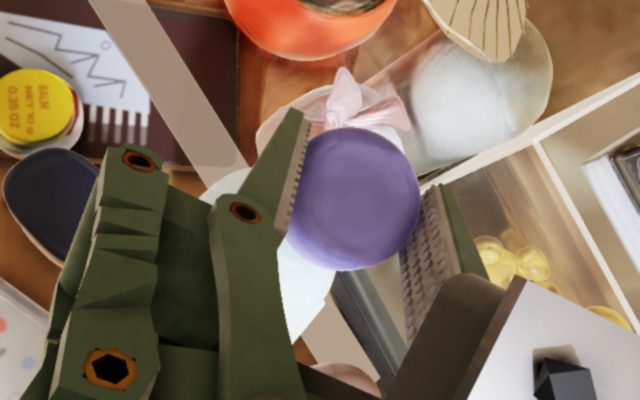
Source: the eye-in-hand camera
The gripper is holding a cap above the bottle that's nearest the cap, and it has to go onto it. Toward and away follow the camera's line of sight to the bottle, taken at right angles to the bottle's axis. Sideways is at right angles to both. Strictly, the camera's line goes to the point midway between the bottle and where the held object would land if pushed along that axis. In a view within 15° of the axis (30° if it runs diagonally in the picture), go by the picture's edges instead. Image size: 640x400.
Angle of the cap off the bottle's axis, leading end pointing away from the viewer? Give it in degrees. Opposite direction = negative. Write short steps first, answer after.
Leading end at (341, 203)
10 mm back along its center line: (350, 197)
If it were straight, that would be at (354, 196)
The difference has a component of 3.5 px toward the viewer
At about 3.0 px/mm, that's 3.5 / 3.0 = 1.2 mm
Its rear end leans asin(1.2 / 10) = 7° that way, so its leading end points away from the viewer
Answer: 7
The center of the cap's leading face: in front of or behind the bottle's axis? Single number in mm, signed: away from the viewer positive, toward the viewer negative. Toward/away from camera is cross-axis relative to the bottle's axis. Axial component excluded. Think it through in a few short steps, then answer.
Leading end at (341, 203), bottle at (300, 225)
Gap along the axis ≈ 28.8 mm
Pushed straight on, it lands at (310, 221)
Its miss has a component of 11.2 px away from the viewer
Scale that way ≈ 2.62 px/mm
Offset = 11.2 / 2.62 = 4.3 mm
Answer: 4.3
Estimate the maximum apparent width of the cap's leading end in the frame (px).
135
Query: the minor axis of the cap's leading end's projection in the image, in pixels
127
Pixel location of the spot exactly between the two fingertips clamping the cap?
(355, 182)
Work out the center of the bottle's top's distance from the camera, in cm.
21.5 cm
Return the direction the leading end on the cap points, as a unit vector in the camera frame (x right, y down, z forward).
[-0.25, 0.17, 0.95]
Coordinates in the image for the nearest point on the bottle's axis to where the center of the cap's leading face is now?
(329, 208)
